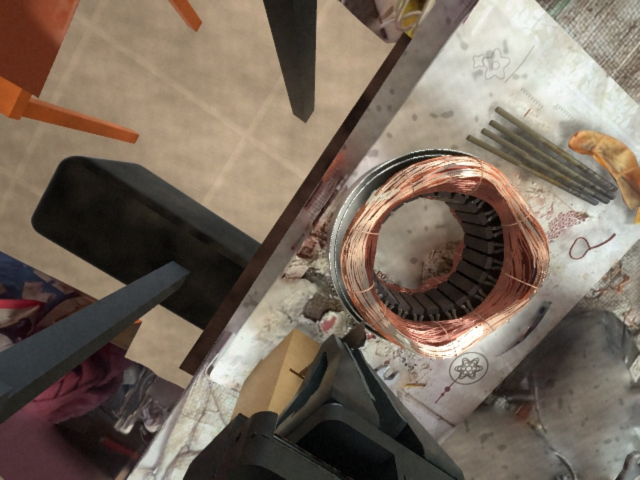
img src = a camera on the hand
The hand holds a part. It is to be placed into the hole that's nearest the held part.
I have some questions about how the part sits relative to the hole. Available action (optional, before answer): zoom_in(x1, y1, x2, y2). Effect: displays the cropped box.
zoom_in(260, 330, 360, 430)
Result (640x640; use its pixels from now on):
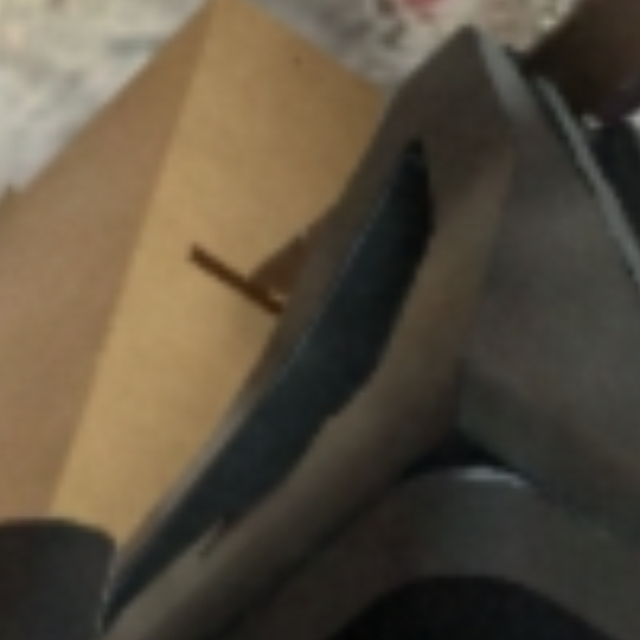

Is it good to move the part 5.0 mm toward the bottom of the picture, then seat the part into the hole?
Not yet. That move goes the wrong way. Twist the part 10.7 deg clockwise, as seen from its rear end. Move the part 5.0 mm toward the top of the picture. Then slide it straight in.

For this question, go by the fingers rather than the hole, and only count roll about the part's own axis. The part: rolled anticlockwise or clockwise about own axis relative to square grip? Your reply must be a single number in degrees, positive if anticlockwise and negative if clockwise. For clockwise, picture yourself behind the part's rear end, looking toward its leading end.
10.2

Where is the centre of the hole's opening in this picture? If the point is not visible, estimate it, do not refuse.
[239, 283]

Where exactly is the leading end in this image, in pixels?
[296, 298]

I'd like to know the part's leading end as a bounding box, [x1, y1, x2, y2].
[248, 273, 342, 322]

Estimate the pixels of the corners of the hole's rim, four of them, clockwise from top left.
[192, 243], [289, 306], [286, 323], [187, 259]

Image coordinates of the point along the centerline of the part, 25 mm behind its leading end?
[437, 176]

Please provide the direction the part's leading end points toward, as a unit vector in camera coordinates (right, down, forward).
[-0.58, 0.69, 0.42]

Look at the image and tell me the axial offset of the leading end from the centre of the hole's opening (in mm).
5.7

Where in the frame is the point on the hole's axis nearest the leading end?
[269, 256]

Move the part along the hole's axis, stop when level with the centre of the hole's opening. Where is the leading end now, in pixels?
[265, 324]
